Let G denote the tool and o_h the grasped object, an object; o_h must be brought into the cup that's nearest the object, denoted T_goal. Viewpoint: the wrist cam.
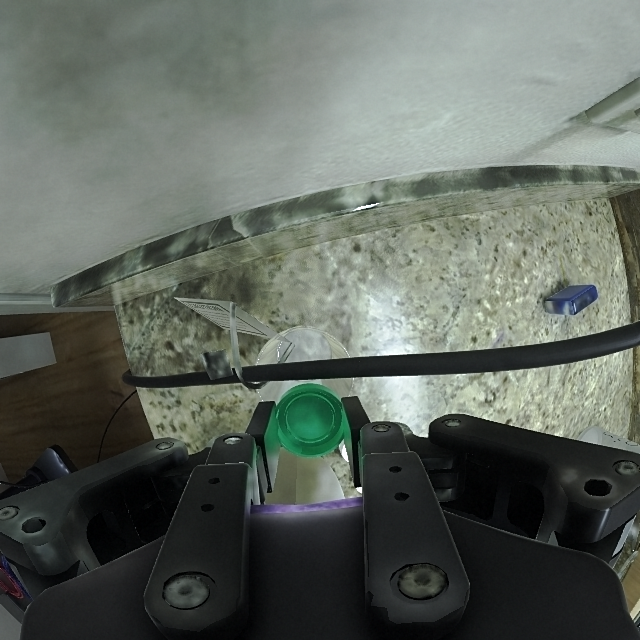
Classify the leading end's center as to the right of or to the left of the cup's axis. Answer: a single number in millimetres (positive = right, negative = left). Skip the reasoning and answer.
2.4
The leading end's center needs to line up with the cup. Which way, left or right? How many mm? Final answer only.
left, 2.4 mm
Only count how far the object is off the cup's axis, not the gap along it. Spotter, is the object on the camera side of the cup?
No
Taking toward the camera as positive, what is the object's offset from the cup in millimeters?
-9.5 mm
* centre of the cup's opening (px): x=304, y=377
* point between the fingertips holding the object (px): x=310, y=421
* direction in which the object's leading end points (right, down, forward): [-0.03, -0.02, 1.00]
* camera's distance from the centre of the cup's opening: 16.3 cm
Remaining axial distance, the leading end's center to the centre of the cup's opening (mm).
Can't tell exactly from nearly end-on: probably 18 to 36 mm. A side view would settle it.
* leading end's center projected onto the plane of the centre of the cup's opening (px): x=308, y=395
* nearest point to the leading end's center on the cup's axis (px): x=303, y=395
